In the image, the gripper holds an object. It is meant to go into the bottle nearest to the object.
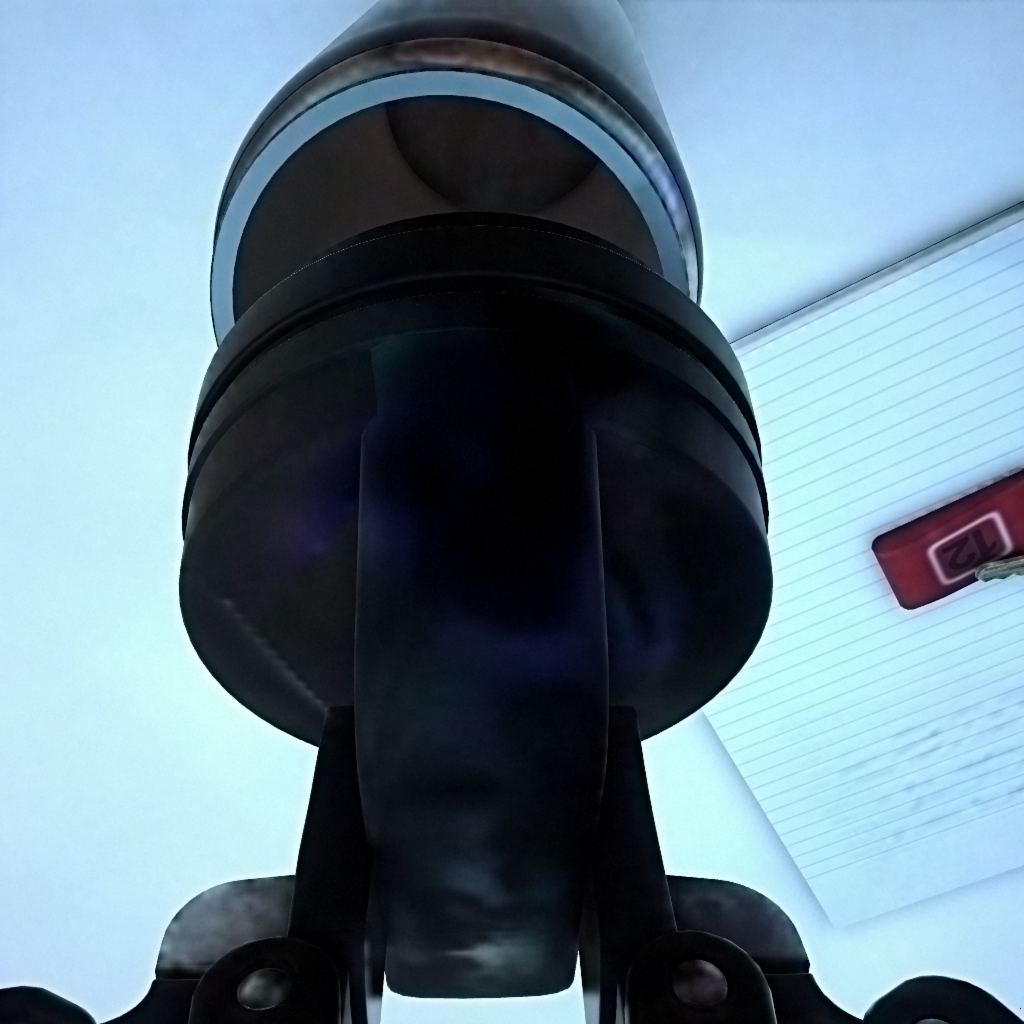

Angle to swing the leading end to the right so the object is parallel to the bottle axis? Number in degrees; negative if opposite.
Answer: +7
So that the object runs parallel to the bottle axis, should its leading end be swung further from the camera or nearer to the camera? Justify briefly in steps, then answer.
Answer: Leading end at [476, 415]
50 mm back along its center line: [479, 708]
If it were straight, that would be at [447, 605]
The difference has a component of 110.9 px further from the camera
At about 7.21 px/mm, that's 110.9 / 7.21 = 15.4 mm
Its rear end leans asin(15.4 / 50) = 18° that way, so its leading end points nearer to the camera
Answer: Further
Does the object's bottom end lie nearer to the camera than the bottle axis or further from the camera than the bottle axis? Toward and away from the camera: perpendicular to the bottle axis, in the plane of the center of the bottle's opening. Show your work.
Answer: Leading end at [476, 415], bottle at [448, 320]
Gap along the axis ≈ 25.7 mm
Pushed straight in, it lands at [485, 350]
Its miss has a component of 22.7 px further from the camera
Scale that way ≈ 5.8 px/mm
Offset = 22.7 / 5.8 = 3.9 mm
Answer: Further
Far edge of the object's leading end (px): [435, 566]
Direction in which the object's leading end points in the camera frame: [-0.03, -0.74, 0.67]
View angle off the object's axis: 43 deg
